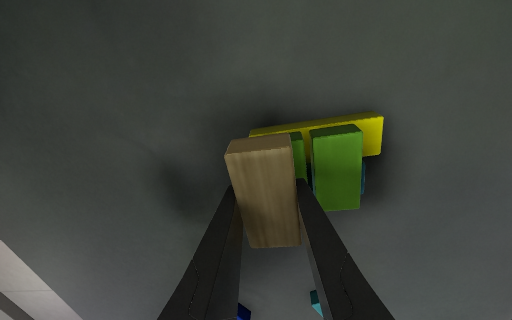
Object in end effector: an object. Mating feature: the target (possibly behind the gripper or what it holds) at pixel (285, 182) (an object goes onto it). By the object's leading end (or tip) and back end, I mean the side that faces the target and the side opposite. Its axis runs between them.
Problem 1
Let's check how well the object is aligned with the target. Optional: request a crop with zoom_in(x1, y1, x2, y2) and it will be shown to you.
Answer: zoom_in(160, 10, 370, 220)
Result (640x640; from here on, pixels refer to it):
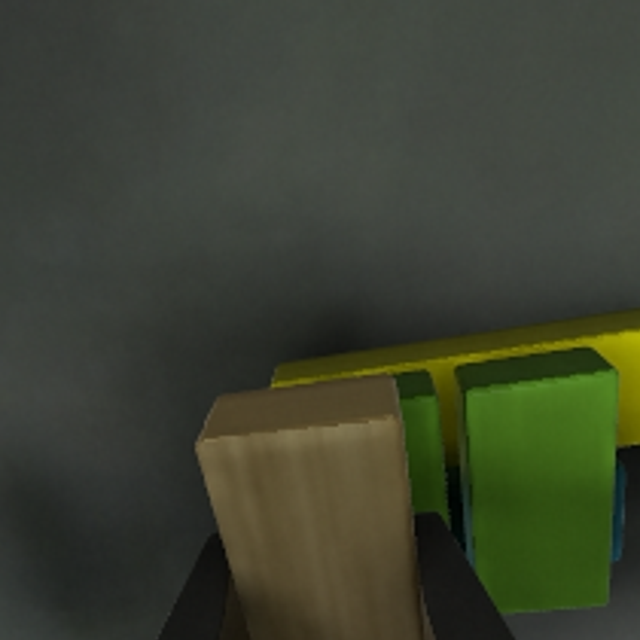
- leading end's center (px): (330, 534)
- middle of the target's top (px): (382, 524)
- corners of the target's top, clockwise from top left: (292, 412), (439, 392), (459, 620), (335, 630)
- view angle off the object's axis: 37 deg
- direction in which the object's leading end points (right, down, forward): [0.08, -0.50, 0.86]
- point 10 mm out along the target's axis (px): (383, 552)
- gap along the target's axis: 25.1 mm
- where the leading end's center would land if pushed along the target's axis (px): (335, 464)
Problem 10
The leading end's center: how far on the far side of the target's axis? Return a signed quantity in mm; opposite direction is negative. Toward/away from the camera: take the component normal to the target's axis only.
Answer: -14.5
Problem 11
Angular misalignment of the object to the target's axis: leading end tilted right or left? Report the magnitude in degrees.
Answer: 1 deg left
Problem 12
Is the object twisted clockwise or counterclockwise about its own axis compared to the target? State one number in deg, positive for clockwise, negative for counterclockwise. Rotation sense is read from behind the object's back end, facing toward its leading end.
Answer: 0
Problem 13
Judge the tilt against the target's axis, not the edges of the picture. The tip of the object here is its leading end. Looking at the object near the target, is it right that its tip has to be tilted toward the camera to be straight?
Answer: No
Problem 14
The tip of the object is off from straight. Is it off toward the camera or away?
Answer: toward
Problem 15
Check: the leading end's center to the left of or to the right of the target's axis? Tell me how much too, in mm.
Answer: 9.5 mm left
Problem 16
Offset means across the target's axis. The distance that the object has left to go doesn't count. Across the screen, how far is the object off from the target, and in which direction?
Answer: 9.5 mm to the left
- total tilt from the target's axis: 3 deg
